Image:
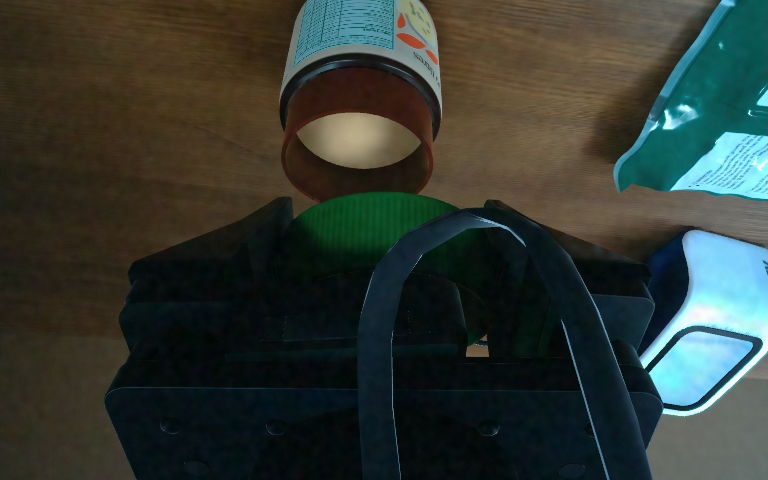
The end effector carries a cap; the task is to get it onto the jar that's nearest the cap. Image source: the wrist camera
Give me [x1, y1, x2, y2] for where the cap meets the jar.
[250, 0, 610, 360]
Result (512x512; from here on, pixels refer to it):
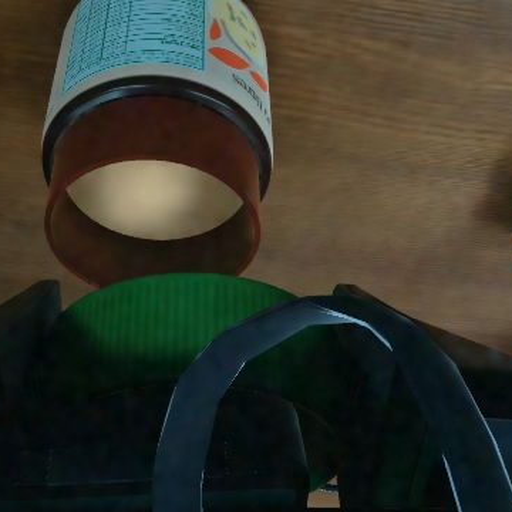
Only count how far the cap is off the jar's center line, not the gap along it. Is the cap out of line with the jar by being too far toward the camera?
Yes
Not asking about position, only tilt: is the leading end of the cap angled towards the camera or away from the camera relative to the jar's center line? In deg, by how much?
Towards, 1 deg
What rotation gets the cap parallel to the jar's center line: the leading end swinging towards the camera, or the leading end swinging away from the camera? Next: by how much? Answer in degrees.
Away, 1 deg
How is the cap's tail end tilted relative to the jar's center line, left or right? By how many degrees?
Right, 1 deg
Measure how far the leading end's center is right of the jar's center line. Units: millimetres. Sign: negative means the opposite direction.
11.6
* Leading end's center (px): (192, 362)
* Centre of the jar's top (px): (152, 235)
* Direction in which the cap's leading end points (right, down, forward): [0.02, -0.84, 0.55]
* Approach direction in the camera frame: [0.02, -0.83, 0.56]
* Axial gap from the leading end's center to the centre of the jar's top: 47.6 mm
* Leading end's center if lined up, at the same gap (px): (142, 384)
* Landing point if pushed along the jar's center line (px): (196, 210)
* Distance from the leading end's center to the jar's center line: 15.8 mm
